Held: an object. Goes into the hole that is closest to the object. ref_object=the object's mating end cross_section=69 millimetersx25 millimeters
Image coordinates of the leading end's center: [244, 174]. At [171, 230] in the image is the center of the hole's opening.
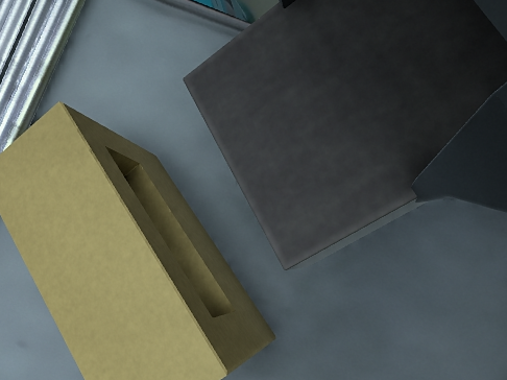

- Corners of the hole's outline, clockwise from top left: [104, 146], [140, 163], [235, 311], [212, 318]
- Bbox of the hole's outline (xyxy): [104, 146, 235, 318]
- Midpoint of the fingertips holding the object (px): [364, 95]
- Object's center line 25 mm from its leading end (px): [311, 130]
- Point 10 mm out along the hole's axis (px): [193, 213]
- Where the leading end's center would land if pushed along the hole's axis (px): [166, 235]
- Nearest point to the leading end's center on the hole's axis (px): [245, 172]
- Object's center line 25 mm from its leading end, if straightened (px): [307, 125]
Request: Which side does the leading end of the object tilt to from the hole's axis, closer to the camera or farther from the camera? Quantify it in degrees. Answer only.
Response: 9° farther
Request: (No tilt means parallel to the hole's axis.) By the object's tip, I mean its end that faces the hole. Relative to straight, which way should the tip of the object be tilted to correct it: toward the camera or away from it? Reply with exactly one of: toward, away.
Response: toward
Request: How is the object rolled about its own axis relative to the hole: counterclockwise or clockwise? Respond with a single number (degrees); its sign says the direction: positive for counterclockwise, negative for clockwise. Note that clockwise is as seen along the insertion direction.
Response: -1
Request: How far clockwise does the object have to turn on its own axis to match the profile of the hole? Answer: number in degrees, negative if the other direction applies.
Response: -1
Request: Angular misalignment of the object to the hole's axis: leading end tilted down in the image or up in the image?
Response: Up
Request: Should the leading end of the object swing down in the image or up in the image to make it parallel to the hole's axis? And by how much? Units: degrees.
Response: 4° down
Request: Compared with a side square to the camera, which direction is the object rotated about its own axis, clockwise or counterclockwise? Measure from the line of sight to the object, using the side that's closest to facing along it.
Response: Clockwise
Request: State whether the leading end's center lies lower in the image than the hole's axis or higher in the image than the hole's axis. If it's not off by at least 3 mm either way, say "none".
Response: none
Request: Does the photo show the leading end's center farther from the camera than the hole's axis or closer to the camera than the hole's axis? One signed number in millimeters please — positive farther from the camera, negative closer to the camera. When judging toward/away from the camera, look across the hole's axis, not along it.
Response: -8.9
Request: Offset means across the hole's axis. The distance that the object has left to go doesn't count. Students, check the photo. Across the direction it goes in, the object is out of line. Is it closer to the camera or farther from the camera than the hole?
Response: Closer
